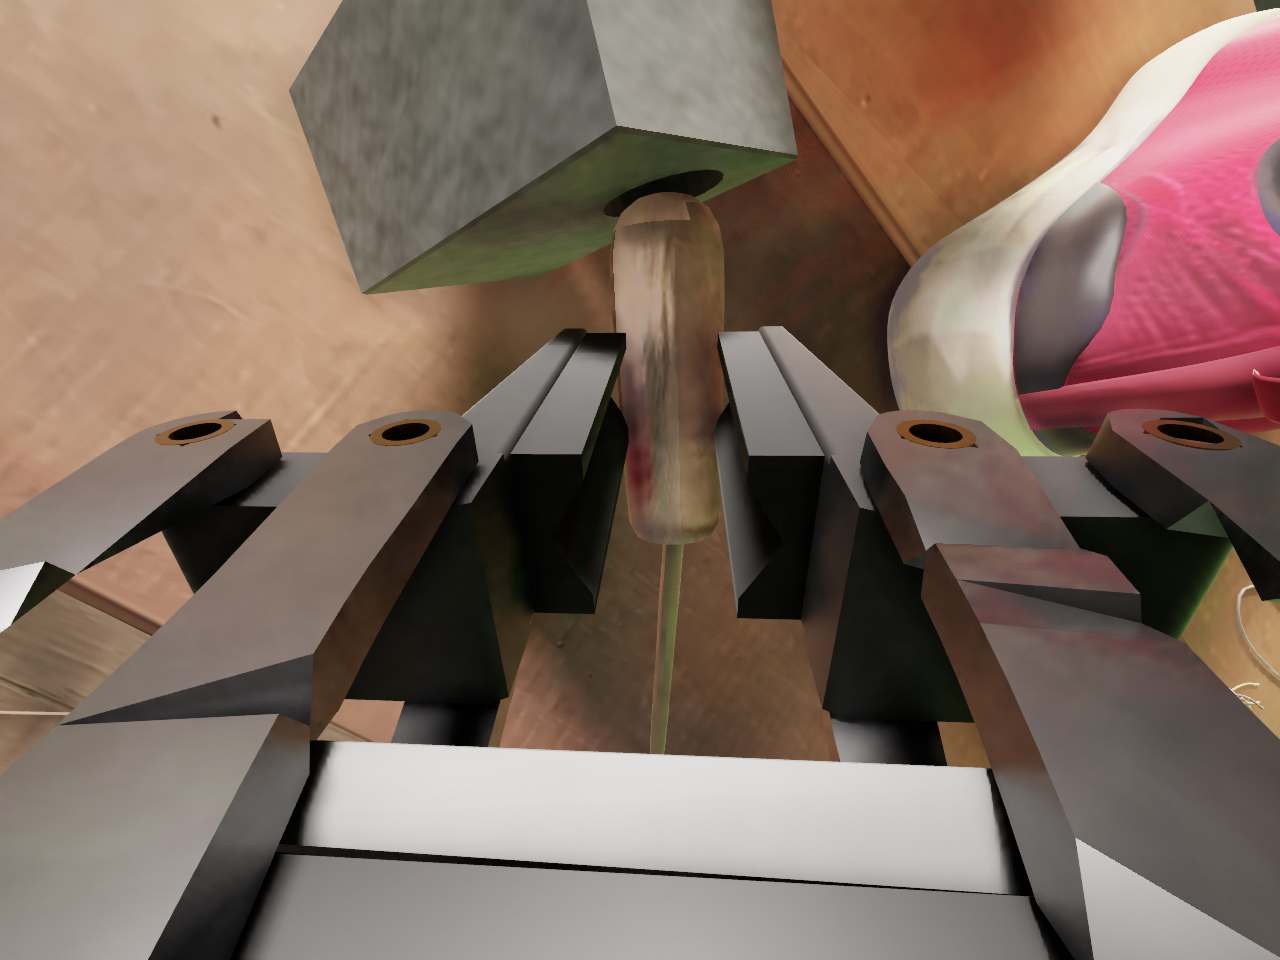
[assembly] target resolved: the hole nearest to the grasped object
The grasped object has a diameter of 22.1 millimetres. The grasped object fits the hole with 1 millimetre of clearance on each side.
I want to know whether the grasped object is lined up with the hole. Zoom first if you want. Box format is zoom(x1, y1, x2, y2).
zoom(510, 100, 1000, 590)
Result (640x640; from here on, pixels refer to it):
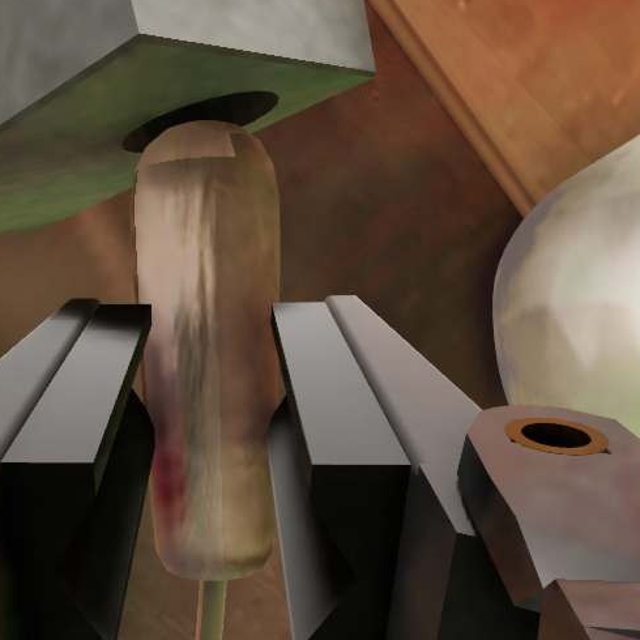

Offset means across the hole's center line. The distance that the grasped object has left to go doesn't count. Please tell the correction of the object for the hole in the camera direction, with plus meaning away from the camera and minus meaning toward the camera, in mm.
+3.2 mm

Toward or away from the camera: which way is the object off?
Toward the camera

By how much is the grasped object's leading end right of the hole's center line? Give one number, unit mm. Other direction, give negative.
0.3

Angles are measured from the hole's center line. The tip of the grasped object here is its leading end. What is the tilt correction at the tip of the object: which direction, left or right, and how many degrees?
Left, 12.0°

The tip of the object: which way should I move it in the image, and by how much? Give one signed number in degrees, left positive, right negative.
12.0°

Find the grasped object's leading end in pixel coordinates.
x=202, y=125

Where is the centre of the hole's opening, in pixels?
x=199, y=124

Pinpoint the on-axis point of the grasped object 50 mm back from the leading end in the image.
x=212, y=461

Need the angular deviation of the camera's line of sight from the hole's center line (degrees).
77.5°

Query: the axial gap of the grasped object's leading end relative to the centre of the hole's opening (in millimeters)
1.0 mm

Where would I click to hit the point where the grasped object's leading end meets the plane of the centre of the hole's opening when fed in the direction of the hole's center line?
x=200, y=118
